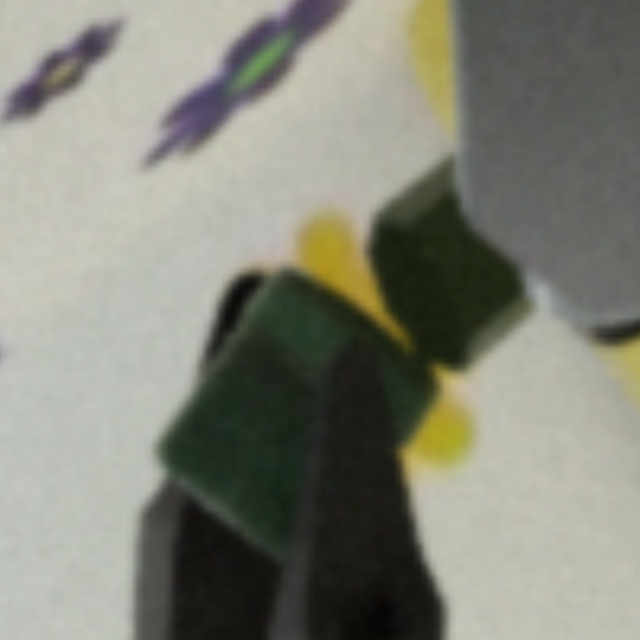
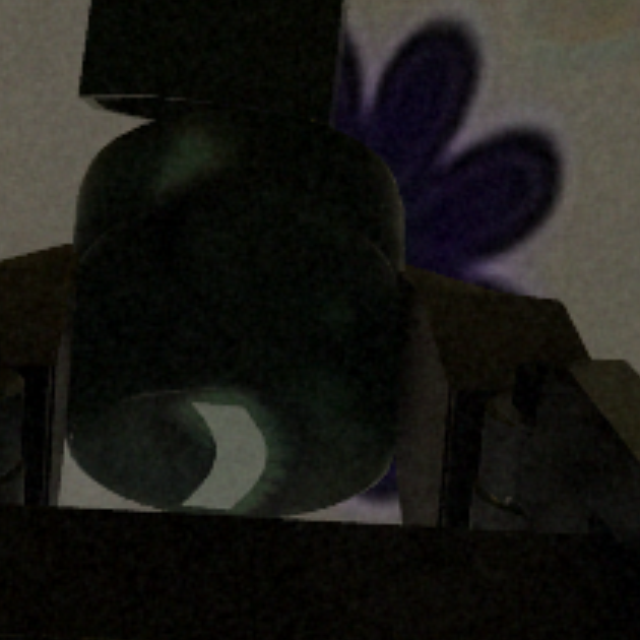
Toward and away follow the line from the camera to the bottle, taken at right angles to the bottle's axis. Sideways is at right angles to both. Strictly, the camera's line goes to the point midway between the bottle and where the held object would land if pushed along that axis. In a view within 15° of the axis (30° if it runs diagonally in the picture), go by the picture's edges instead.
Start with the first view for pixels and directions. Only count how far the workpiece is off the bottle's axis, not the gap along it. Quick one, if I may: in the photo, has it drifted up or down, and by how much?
Up, 1.8 mm
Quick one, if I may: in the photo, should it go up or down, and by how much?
Down, 1.8 mm
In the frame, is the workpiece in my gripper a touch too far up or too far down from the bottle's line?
up
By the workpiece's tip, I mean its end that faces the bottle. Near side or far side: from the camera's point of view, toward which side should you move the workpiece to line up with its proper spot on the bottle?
Near side
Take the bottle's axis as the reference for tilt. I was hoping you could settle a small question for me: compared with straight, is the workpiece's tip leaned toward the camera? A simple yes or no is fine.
Yes
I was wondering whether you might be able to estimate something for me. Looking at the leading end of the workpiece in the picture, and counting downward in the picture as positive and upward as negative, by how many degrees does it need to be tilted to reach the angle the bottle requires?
+20°
